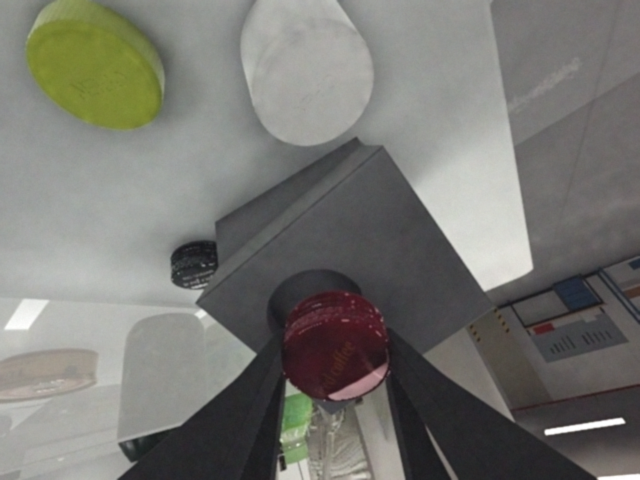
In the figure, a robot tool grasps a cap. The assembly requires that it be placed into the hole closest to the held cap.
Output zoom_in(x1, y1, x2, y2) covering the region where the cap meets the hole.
zoom_in(220, 160, 470, 410)
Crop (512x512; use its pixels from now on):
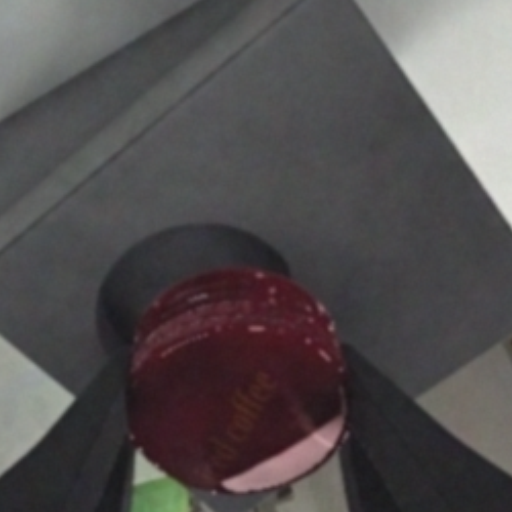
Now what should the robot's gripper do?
Tilt the cap's tail end 5.0° right and 2.8° toward the camera, pivoting on its leading end. Move the cap 6.0 mm left. Then push it straight in.
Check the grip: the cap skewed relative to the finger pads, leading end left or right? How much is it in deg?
right, 0.3°
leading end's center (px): (234, 347)
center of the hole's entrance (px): (199, 316)
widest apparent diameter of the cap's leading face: 199 px
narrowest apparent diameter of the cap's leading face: 157 px
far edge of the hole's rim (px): (212, 397)
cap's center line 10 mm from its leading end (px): (236, 386)
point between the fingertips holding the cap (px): (234, 370)
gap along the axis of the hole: 11.4 mm
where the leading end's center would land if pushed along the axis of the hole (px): (227, 312)
